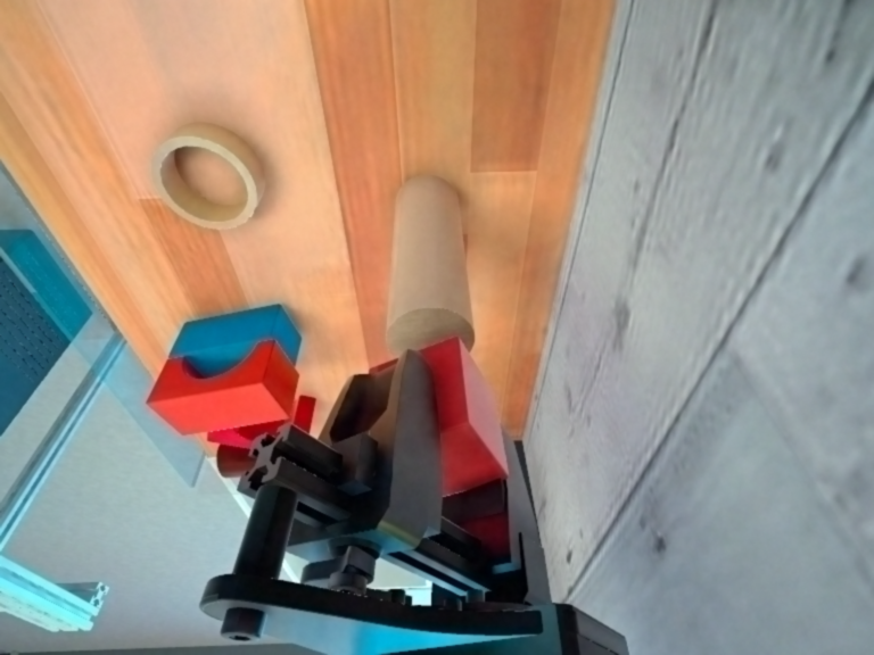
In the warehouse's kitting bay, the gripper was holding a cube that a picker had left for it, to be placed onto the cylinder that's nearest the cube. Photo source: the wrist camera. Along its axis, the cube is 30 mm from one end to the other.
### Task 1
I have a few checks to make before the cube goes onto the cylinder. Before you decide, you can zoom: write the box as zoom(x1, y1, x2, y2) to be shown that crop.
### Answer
zoom(340, 260, 540, 460)
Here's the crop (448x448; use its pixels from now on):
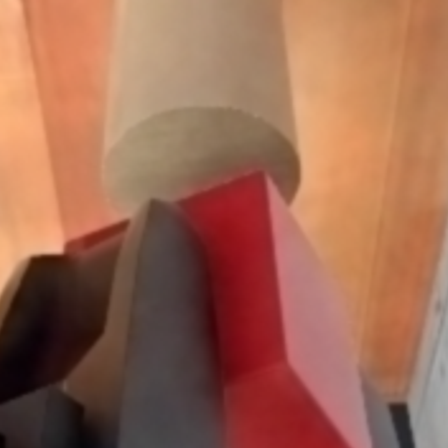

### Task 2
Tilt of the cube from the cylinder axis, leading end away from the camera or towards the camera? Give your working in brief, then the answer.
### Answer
If it were straight, the cube would be seen about 51° from end-on
It's seen about 49° from end-on
Its tail end leans 51 - 49 = 2° towards the camera, so its leading end points away from the camera
Answer: away

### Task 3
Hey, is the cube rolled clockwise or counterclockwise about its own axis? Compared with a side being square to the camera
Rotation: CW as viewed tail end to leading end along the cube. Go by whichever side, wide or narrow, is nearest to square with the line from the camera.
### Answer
counterclockwise

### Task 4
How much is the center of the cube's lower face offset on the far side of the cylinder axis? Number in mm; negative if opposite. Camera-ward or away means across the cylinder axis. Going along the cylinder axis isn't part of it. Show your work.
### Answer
Leading end at (209, 269), cylinder at (201, 179)
Gap along the axis ≈ 14.0 mm
Pushed straight on, it lands at (207, 195)
Its miss has a component of 16.4 px away from the camera
Scale that way ≈ 4.68 px/mm
Offset = 16.4 / 4.68 = 3.5 mm
Answer: 3.5

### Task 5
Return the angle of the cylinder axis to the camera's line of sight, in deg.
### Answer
46°

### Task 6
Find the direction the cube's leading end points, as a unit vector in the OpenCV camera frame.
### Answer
[-0.04, -0.67, 0.74]

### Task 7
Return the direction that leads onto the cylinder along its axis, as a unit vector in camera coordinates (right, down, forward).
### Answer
[-0.03, -0.70, 0.71]
